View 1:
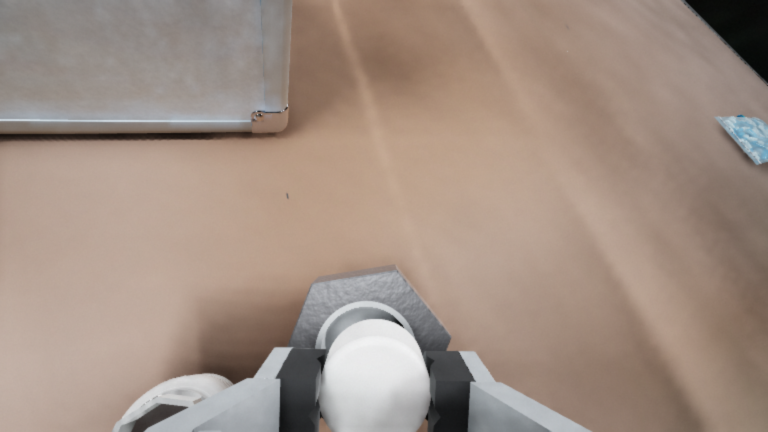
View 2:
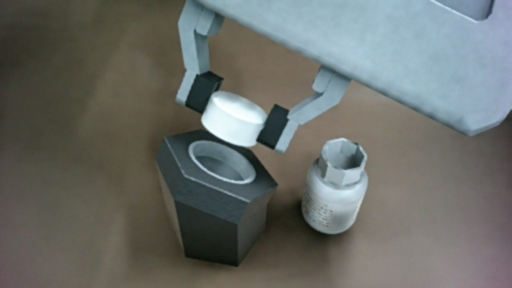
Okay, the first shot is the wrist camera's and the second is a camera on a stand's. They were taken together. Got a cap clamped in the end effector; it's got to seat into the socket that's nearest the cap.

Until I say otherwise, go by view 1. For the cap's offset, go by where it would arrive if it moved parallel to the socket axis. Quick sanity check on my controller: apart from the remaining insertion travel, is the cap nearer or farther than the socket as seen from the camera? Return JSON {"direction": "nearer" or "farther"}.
{"direction": "nearer"}
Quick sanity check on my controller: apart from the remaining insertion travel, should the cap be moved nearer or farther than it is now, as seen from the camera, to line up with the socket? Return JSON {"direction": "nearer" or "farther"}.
{"direction": "farther"}
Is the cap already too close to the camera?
Yes
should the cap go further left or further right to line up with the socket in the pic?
further left
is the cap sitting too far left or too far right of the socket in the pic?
too far right
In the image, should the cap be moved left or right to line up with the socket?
Left
